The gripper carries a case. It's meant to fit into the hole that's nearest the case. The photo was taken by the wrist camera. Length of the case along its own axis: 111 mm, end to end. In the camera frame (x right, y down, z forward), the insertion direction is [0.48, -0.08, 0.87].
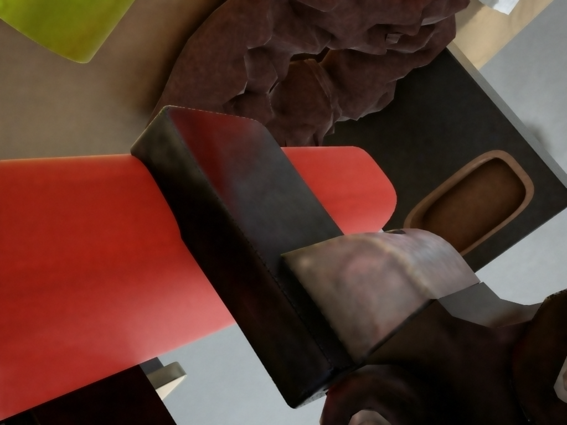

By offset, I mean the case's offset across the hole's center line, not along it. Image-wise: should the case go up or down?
Down
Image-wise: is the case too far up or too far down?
Too far up
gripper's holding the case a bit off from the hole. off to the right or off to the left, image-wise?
to the left
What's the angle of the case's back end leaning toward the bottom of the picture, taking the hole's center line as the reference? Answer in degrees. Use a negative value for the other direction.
1
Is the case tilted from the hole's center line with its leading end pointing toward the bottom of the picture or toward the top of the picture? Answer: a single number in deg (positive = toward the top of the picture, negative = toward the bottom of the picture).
1
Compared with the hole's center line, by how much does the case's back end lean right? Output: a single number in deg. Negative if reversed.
-1
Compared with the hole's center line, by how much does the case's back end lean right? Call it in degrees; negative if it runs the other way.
-1
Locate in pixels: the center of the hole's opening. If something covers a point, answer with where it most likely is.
(465, 209)
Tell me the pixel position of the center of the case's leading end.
(314, 227)
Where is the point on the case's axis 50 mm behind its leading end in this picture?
(171, 263)
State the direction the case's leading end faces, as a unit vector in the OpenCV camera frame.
[0.49, -0.09, 0.87]
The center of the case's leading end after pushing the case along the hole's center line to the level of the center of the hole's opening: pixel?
(443, 197)
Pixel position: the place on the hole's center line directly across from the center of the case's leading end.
(347, 247)
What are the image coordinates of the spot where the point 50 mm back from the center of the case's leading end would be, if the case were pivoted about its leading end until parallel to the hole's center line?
(174, 258)
